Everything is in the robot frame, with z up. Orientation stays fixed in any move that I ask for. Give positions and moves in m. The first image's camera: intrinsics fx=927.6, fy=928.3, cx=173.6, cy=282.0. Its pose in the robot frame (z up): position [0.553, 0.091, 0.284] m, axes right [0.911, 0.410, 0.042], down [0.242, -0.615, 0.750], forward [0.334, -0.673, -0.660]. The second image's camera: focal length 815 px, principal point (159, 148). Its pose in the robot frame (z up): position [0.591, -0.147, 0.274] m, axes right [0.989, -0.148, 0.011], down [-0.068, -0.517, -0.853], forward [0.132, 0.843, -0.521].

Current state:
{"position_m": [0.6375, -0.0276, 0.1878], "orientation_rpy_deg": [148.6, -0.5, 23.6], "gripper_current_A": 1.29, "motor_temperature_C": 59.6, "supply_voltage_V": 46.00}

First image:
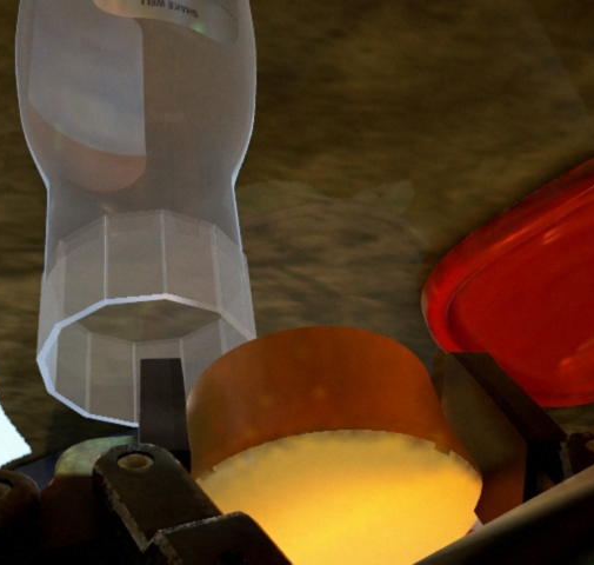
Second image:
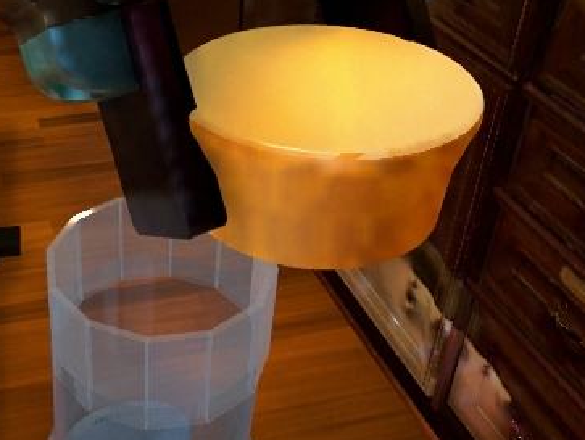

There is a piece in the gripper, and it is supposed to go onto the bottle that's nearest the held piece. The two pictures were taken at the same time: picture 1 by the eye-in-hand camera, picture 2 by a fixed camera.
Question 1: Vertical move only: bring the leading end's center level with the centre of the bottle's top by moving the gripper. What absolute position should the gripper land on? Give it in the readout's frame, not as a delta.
[0.6375, -0.0276, 0.1815]
